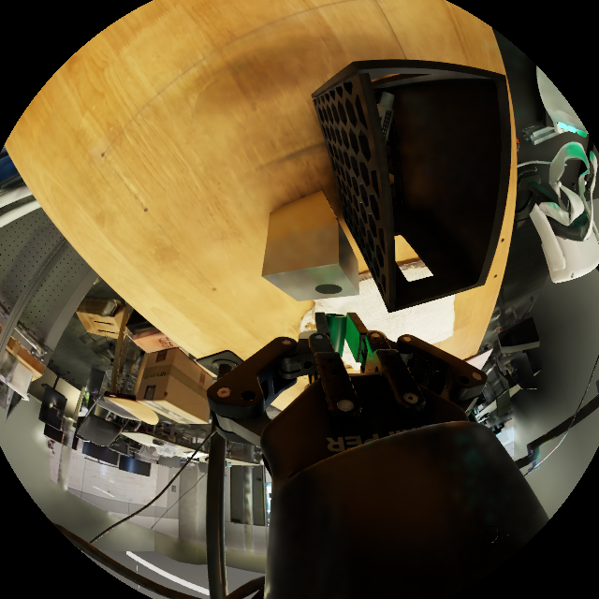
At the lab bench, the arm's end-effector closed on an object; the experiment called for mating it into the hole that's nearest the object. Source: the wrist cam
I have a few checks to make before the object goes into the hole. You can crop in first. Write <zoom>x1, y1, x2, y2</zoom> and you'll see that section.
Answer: <zoom>310, 260, 410, 360</zoom>
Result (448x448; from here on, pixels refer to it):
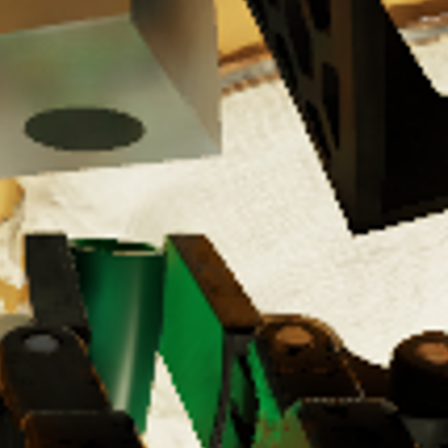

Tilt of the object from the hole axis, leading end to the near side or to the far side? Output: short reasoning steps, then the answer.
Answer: If it were straight, the object would be seen about 74° from end-on
It's seen about 98° from end-on
Its rear end leans 98 - 74 = 24° to the far side, so its leading end points to the near side
Answer: near side

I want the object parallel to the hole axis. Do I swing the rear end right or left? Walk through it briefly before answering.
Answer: Leading end at [115, 245]
20 mm back along its center line: [104, 360]
If it were straight, that would be at [112, 363]
The difference has a component of 7.2 px left
At about 5.96 px/mm, that's 7.2 / 5.96 = 1.2 mm
Its rear end leans asin(1.2 / 20) = 3° that way, so its leading end points right
Answer: right

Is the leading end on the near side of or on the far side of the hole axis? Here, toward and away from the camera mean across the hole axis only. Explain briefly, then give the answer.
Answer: Leading end at [115, 245], hole at [84, 130]
Gap along the axis ≈ 22.7 mm
Pushed straight in, it lands at [116, 120]
Its miss has a component of 10.6 px to the near side
Scale that way ≈ 2.14 px/mm
Offset = 10.6 / 2.14 = 5.0 mm
Answer: near side
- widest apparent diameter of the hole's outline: 121 px
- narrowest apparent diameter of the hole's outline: 45 px
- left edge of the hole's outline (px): [23, 129]
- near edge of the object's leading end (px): [114, 252]
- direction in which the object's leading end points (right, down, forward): [0.07, -0.99, -0.08]
